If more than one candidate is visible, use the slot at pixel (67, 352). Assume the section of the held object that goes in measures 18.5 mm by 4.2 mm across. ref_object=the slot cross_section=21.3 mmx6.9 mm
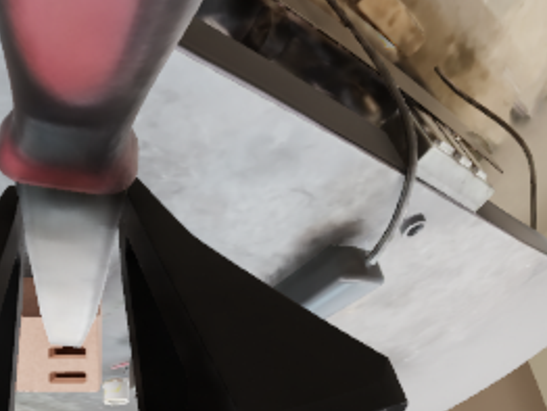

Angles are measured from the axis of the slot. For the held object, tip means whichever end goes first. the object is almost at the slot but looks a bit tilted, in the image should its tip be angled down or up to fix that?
its tip should be angled up.
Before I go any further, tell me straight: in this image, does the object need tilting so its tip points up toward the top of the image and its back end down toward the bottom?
Yes
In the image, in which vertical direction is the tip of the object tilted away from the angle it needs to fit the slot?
Down
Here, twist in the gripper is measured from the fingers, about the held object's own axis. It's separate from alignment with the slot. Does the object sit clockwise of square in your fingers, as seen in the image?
Yes
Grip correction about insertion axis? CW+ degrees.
-8°
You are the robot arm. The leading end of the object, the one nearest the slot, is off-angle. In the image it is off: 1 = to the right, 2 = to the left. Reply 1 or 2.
2
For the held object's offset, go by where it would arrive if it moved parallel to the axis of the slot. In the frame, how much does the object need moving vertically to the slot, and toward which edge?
7 mm, toward the bottom edge
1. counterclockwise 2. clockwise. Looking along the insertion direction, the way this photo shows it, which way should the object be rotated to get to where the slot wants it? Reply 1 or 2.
1
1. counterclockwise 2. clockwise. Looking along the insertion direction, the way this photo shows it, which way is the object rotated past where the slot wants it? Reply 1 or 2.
2
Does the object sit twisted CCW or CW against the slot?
It sits twisted 7° CW.
